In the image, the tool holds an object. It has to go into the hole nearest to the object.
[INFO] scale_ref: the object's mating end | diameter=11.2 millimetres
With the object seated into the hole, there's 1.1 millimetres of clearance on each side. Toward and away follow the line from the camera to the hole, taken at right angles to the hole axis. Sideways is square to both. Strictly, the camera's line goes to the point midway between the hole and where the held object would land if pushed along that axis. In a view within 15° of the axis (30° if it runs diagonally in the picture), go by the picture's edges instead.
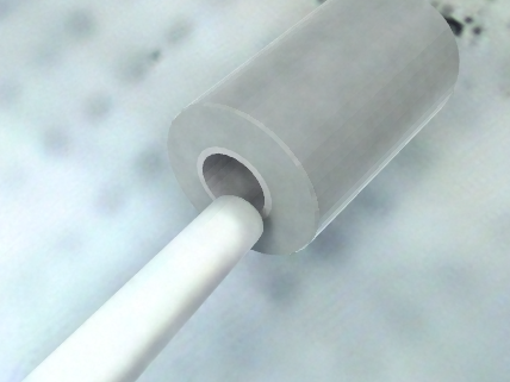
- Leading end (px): x=242, y=213
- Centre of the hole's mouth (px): x=231, y=185
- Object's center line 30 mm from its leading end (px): x=126, y=335
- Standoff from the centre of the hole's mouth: 1.4 mm
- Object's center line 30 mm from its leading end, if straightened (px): x=118, y=326
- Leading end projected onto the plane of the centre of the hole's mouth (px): x=247, y=208
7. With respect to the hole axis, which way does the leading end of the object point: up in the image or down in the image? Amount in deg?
Up, 3°
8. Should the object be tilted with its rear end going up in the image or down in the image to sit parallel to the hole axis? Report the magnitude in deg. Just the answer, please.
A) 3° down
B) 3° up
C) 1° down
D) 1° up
B
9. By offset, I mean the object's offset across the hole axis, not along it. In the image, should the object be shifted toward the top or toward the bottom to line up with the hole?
Toward the top
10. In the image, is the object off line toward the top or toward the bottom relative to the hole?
Toward the bottom
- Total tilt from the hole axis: 3°
